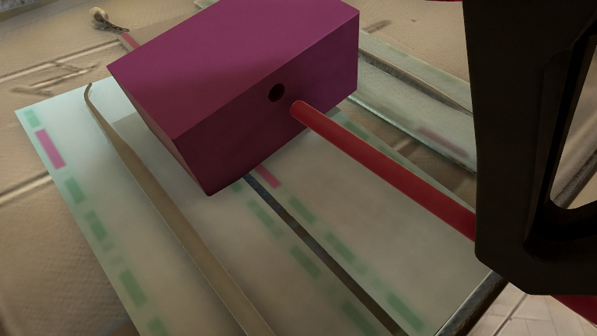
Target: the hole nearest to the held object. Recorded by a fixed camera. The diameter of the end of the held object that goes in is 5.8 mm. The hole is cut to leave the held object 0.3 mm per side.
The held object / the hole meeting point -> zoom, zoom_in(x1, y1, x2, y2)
zoom_in(270, 60, 390, 180)
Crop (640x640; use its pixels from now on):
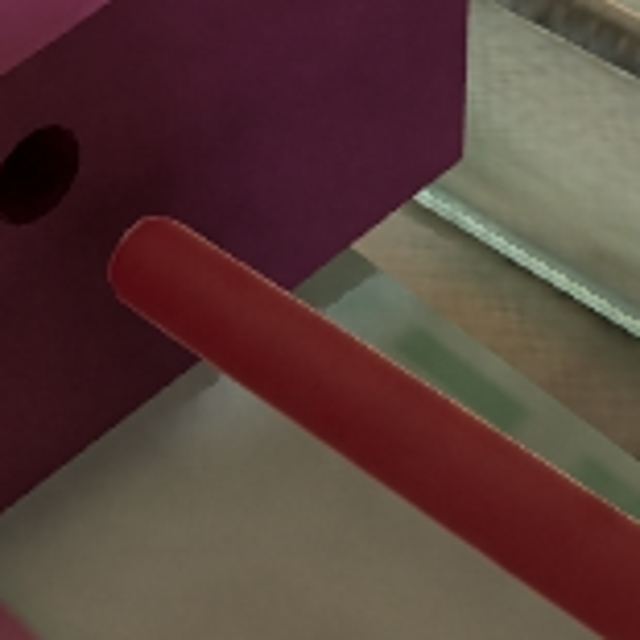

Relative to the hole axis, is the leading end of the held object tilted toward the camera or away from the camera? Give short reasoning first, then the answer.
Leading end at (135, 252)
30 mm back along its center line: (568, 543)
If it were straight, that would be at (526, 565)
The difference has a component of 24.1 px away from the camera
At about 6.77 px/mm, that's 24.1 / 6.77 = 3.6 mm
Its back end leans asin(3.6 / 30) = 7° that way, so its leading end points toward the camera
Answer: Toward

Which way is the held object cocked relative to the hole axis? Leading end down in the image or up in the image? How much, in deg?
Down, 4 degrees

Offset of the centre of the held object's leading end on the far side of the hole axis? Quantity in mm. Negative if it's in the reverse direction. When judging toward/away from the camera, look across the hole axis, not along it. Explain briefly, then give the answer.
Leading end at (135, 252), hole at (37, 176)
Gap along the axis ≈ 6.4 mm
Pushed straight in, it lands at (64, 195)
Its miss has a component of 33.4 px away from the camera
Scale that way ≈ 10.62 px/mm
Offset = 33.4 / 10.62 = 3.1 mm
Answer: 3.1

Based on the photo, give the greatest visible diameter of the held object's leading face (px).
96 px

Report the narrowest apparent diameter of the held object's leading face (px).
44 px

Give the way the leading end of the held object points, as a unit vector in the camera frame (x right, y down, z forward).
[-0.75, -0.56, 0.37]

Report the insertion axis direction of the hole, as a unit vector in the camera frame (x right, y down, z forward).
[-0.66, -0.59, 0.47]
